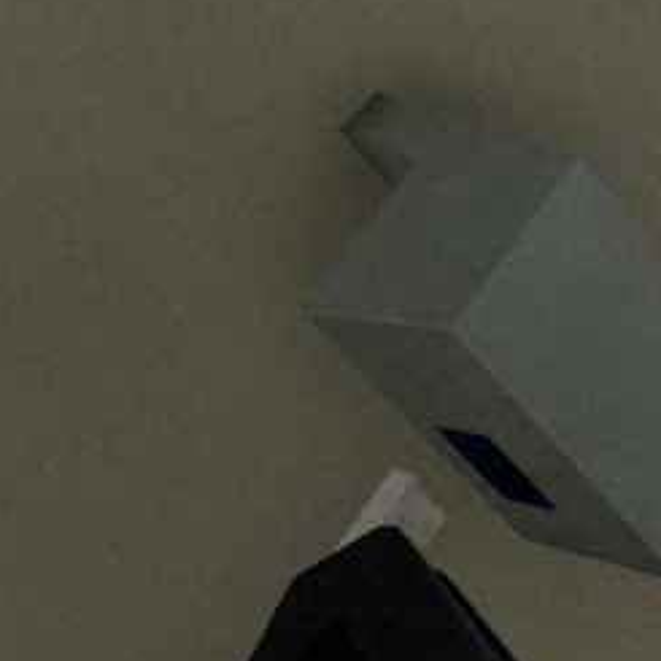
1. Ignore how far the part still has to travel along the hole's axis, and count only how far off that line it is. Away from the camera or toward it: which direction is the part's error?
Away from the camera.
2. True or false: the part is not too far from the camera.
False
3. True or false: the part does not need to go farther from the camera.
True
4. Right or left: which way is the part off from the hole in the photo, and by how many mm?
Left, 5.4 mm
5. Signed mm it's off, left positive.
5.4 mm
